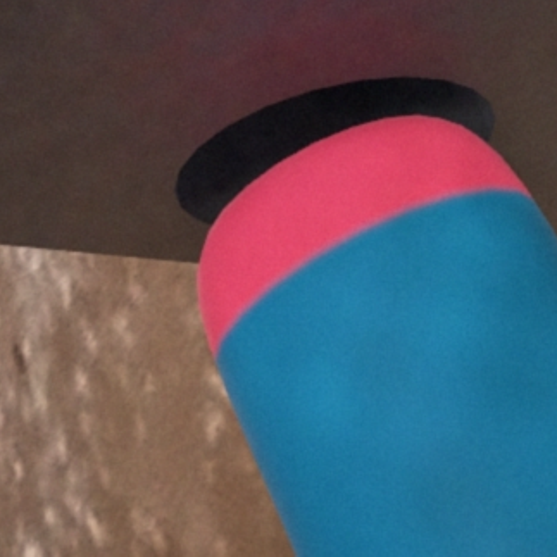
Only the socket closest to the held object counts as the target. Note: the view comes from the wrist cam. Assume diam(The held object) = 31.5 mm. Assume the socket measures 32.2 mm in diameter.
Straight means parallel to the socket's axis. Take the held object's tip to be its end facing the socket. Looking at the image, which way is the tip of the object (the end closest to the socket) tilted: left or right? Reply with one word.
left
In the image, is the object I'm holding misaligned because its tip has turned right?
No
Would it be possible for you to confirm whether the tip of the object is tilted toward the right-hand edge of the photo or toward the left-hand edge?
It is tilted toward the left-hand edge.
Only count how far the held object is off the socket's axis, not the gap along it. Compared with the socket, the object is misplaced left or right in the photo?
Left
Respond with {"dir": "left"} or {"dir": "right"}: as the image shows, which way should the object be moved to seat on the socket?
{"dir": "right"}
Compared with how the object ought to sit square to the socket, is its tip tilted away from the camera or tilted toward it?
Away from the camera
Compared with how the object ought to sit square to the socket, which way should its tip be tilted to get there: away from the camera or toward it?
Toward it
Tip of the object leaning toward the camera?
No
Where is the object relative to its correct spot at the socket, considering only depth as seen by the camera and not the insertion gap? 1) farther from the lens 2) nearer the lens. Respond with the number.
2
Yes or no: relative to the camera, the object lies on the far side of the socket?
No
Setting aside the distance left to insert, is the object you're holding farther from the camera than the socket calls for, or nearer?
Nearer
